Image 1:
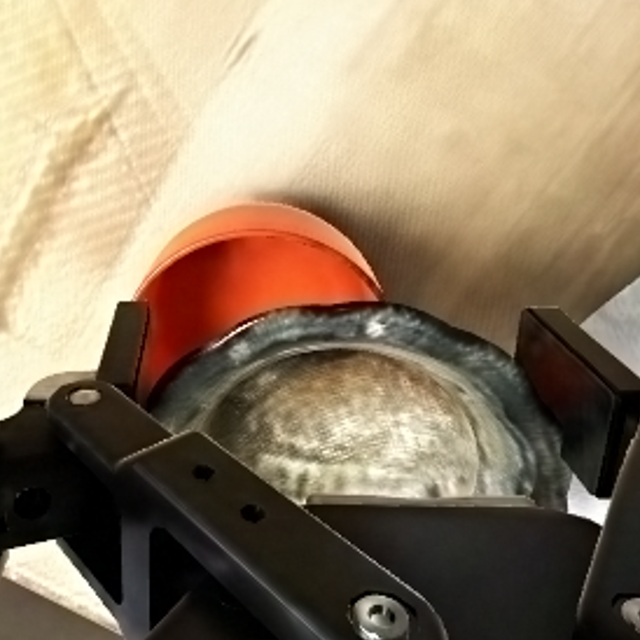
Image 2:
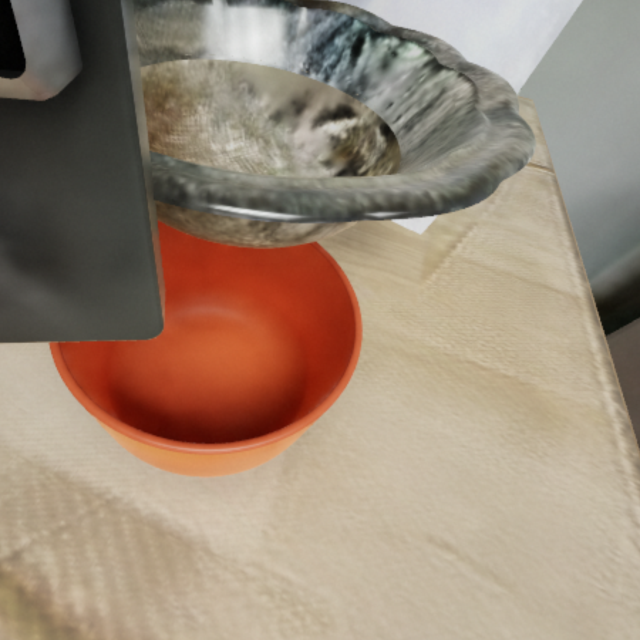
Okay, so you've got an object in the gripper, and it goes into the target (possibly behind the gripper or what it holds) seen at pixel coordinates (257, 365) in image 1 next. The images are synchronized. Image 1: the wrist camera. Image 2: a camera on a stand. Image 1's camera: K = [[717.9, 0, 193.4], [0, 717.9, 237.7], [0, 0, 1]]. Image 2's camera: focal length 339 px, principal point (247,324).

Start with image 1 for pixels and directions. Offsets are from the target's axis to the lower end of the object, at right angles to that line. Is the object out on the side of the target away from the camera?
Yes
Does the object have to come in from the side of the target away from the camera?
Yes
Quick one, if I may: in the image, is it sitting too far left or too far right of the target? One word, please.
right
